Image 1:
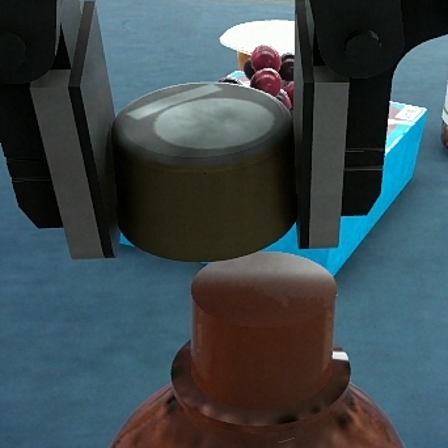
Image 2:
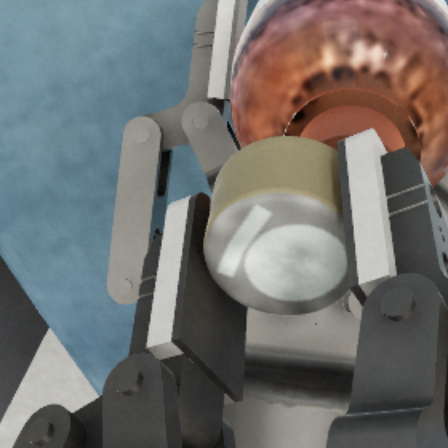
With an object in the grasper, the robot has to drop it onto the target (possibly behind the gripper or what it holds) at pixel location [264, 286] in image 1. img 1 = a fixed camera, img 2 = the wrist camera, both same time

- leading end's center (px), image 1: (209, 210)
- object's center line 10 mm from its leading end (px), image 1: (206, 160)
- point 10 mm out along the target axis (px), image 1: (266, 236)
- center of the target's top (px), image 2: (350, 189)
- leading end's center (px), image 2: (290, 202)
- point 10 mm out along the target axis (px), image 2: (349, 212)
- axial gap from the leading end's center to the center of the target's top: 11.1 mm
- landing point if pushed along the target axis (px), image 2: (294, 177)
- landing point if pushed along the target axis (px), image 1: (209, 265)

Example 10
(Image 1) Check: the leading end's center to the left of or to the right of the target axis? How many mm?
9.6 mm left

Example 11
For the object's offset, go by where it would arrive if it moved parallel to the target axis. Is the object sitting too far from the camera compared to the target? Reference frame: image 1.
Yes

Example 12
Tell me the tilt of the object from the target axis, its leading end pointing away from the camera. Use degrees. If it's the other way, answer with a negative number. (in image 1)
6

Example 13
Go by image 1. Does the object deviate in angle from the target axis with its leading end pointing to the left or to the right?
right

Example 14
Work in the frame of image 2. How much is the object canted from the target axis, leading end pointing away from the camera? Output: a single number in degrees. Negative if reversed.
-7

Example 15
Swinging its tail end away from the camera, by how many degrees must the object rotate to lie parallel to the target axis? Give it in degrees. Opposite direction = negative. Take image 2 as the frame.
-7
